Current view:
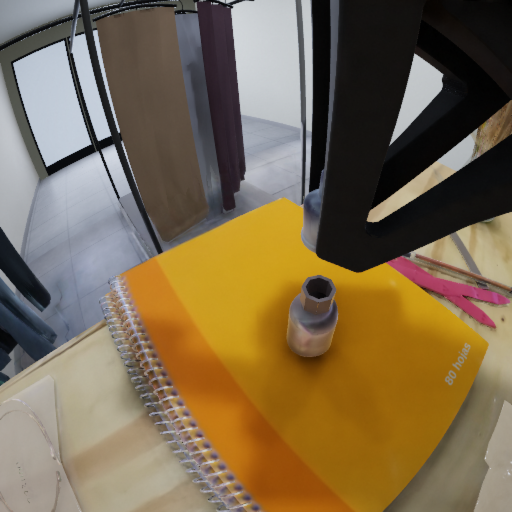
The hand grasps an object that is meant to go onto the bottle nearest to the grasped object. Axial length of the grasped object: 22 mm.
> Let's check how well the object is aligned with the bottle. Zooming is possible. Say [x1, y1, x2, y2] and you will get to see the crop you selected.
[260, 220, 380, 340]
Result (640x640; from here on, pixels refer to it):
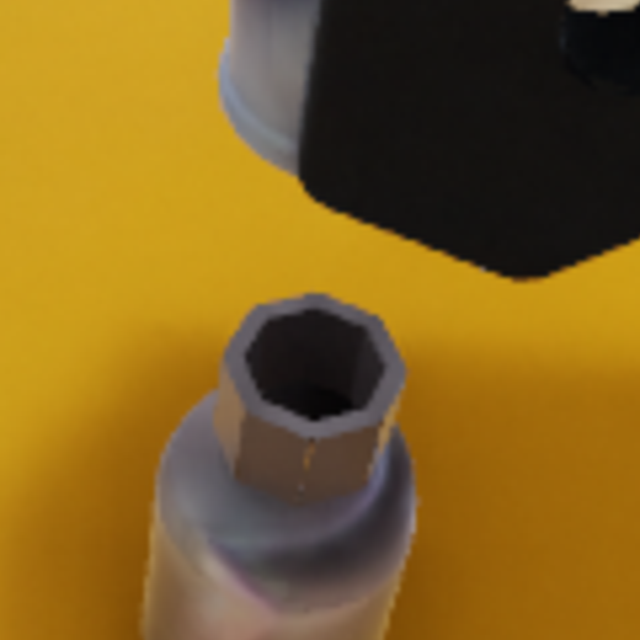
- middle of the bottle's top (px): (314, 362)
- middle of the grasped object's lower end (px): (369, 92)
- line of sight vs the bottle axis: 39°
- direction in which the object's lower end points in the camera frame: [0.11, 0.71, 0.70]
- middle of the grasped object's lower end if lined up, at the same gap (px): (362, 96)
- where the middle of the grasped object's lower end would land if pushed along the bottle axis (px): (320, 357)
